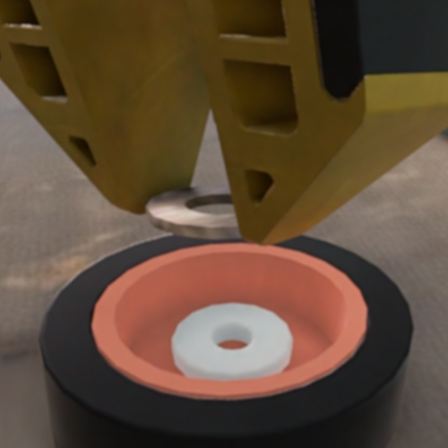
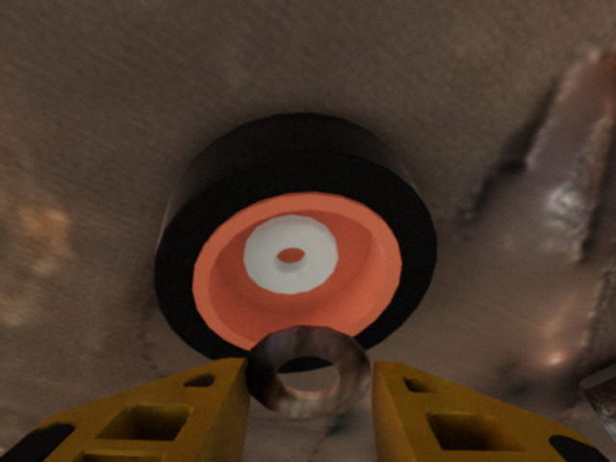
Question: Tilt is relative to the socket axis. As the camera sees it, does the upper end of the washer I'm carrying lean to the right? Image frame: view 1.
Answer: No
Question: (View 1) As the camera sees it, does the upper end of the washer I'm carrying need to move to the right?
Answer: Yes
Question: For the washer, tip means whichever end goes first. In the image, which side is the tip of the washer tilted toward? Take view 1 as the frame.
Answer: Right
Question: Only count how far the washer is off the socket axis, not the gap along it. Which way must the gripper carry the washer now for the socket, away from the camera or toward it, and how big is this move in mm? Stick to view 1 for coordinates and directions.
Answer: Away from the camera, 2.7 mm.
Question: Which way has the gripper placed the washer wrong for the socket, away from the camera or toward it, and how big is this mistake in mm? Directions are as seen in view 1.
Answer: Toward the camera, 2.7 mm.
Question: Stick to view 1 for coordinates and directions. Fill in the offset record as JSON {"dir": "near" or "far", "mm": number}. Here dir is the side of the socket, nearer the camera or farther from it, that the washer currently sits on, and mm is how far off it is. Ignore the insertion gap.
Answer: {"dir": "near", "mm": 2.7}
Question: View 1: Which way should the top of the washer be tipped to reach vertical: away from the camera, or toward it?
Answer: toward
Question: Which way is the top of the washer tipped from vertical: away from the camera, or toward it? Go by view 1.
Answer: away
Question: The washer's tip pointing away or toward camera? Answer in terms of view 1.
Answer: toward
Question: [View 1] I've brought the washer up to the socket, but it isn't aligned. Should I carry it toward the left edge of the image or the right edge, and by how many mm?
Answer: The right edge, 2.2 mm
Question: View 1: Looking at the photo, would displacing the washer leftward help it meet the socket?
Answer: No
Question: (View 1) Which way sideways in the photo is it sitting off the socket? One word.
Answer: left
